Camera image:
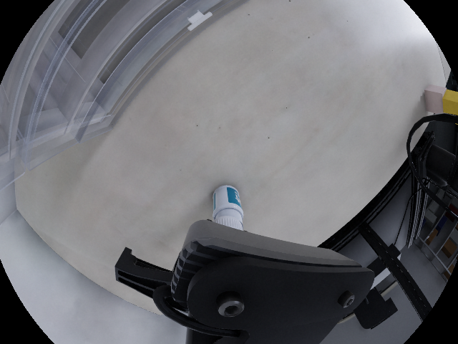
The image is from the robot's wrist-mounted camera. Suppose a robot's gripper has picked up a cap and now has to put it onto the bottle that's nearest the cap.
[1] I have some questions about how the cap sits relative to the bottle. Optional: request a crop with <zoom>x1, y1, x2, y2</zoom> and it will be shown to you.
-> <zoom>180, 170, 280, 270</zoom>
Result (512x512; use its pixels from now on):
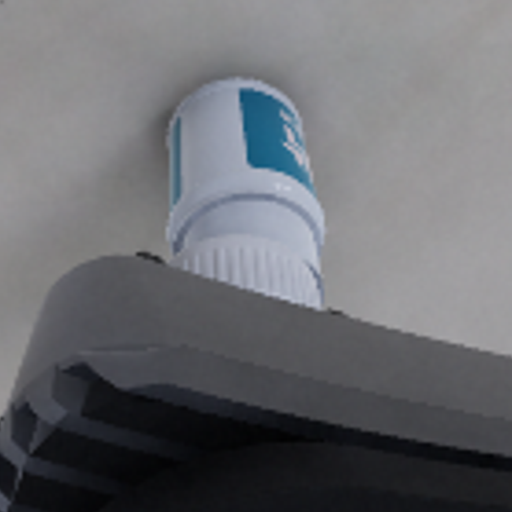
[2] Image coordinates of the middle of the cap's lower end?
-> [234, 298]
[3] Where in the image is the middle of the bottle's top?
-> [254, 299]
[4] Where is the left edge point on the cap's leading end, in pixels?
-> [152, 305]
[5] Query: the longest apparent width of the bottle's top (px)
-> 142 px
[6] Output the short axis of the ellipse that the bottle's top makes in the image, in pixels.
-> 99 px
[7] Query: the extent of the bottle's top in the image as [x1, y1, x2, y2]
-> [183, 246, 324, 346]
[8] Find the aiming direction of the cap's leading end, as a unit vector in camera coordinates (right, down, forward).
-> [-0.07, -0.37, 0.93]
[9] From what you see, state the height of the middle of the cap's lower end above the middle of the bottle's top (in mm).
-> 1 mm
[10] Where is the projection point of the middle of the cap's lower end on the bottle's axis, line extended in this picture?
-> [254, 303]
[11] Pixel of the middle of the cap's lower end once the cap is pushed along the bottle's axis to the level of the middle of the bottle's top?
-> [234, 294]
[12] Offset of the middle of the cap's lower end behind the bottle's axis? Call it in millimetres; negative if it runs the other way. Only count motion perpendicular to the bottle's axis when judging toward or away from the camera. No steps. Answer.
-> -2
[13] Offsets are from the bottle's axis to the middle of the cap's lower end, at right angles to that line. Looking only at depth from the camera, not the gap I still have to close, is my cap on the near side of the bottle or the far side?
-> It's on the near side.
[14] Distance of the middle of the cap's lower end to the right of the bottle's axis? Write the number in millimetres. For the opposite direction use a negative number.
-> -4
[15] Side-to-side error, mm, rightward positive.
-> -4 mm
